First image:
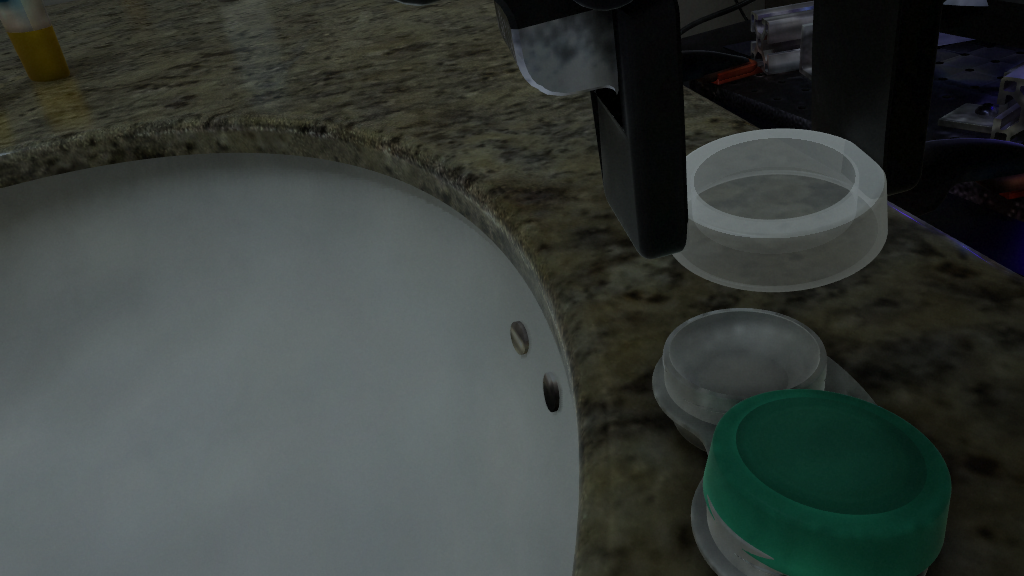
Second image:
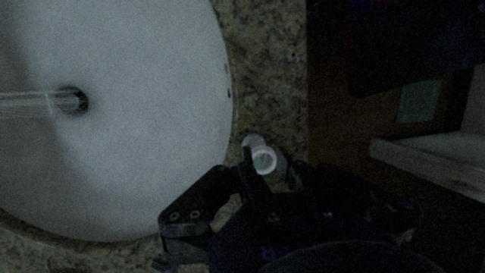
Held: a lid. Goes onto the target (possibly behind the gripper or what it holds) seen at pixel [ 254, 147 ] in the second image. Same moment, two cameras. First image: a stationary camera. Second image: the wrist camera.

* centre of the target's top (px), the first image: [742, 349]
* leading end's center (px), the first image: [771, 226]
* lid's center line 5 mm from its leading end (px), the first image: [772, 198]
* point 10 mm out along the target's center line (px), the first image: [743, 300]
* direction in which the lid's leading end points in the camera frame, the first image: [0.19, 0.78, 0.60]
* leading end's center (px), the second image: [261, 158]
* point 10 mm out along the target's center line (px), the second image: [256, 150]
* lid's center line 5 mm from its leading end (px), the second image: [262, 160]
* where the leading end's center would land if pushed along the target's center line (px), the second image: [256, 151]
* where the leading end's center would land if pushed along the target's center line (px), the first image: [768, 362]
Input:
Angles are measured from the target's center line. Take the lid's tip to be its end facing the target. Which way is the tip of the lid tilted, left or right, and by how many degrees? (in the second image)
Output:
Right, 4 degrees
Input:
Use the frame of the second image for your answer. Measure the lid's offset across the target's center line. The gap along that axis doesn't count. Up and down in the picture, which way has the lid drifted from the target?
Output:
Down
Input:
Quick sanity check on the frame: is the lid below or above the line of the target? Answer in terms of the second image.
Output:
Below
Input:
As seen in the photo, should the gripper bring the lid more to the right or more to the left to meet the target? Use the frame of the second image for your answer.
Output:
It should bring it more to the left.
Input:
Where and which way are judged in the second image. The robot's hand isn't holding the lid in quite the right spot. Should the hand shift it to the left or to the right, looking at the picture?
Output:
It should shift it to the left.
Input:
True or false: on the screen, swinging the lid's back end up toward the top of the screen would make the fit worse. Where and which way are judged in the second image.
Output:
False
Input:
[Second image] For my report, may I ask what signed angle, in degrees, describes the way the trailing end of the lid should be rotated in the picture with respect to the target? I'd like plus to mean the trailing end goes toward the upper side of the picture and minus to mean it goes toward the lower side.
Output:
+6°
